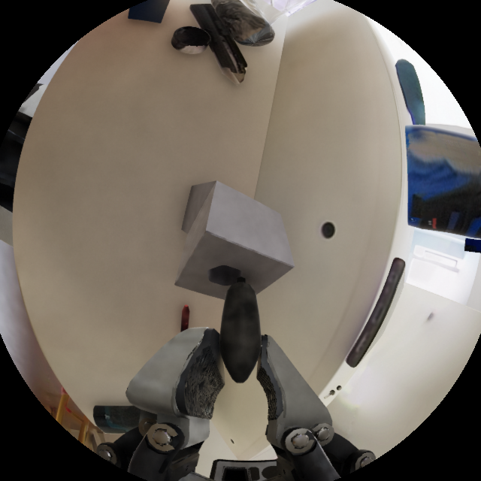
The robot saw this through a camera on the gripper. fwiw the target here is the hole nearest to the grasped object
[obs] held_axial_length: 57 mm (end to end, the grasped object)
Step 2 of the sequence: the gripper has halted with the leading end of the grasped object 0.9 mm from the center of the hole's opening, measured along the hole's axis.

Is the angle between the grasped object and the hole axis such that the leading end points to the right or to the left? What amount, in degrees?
Right, 2°

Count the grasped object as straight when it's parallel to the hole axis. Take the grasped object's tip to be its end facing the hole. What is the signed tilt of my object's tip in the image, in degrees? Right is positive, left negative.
2°

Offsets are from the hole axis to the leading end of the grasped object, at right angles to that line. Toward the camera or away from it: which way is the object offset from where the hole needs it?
Away

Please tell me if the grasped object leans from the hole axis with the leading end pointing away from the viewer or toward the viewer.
Away

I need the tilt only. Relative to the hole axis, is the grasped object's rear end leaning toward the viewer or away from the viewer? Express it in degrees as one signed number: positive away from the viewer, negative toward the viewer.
-10

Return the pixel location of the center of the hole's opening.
(224, 276)

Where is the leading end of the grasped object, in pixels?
(241, 280)

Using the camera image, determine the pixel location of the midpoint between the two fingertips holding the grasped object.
(240, 332)

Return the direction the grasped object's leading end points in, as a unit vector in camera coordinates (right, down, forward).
[0.01, -0.57, 0.82]

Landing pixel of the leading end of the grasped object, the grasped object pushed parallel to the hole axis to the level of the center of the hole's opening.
(241, 278)
